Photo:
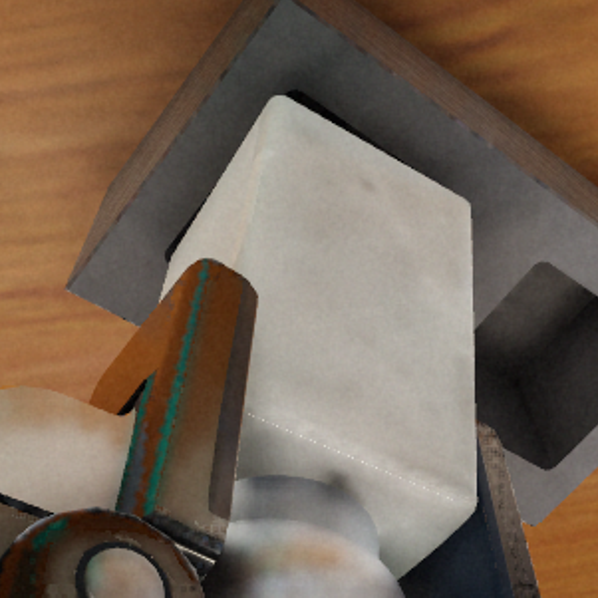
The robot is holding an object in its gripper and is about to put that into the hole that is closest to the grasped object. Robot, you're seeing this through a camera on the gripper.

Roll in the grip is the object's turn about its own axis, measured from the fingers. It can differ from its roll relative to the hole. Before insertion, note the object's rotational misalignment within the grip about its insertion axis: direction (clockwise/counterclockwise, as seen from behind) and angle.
Counterclockwise, 6°
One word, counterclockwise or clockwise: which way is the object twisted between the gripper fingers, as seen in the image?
counterclockwise
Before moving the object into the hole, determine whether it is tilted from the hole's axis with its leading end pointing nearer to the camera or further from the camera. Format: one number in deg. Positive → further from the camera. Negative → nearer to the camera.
-4
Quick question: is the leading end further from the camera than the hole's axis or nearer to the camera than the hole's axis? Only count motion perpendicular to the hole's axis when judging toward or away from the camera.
Nearer
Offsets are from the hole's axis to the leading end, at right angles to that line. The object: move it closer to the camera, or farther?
Farther
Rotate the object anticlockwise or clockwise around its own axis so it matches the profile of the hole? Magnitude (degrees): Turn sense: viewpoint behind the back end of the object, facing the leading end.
Clockwise, 6°
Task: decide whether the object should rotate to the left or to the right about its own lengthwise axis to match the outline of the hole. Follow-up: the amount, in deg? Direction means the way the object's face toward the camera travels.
Right, 6°
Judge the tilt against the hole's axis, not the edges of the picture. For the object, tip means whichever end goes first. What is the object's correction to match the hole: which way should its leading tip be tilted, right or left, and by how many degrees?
Left, 7 degrees
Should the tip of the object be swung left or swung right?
It should be swung left.
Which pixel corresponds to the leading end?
[320, 232]
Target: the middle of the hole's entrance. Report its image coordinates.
[318, 233]
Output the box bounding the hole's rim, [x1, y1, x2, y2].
[159, 84, 471, 358]
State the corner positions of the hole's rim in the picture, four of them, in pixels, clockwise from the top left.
[292, 84], [471, 209], [340, 358], [159, 259]
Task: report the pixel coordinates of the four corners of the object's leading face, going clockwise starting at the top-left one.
[275, 88], [475, 203], [356, 351], [168, 260]
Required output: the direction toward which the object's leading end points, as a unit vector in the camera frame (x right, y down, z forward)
[-0.05, -0.50, 0.87]
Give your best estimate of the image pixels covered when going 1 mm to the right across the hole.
6.2
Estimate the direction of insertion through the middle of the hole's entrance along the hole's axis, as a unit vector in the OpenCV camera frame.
[-0.16, -0.44, 0.88]
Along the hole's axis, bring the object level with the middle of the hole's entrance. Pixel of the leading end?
[319, 220]
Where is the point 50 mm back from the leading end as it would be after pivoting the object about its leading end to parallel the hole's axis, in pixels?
[341, 458]
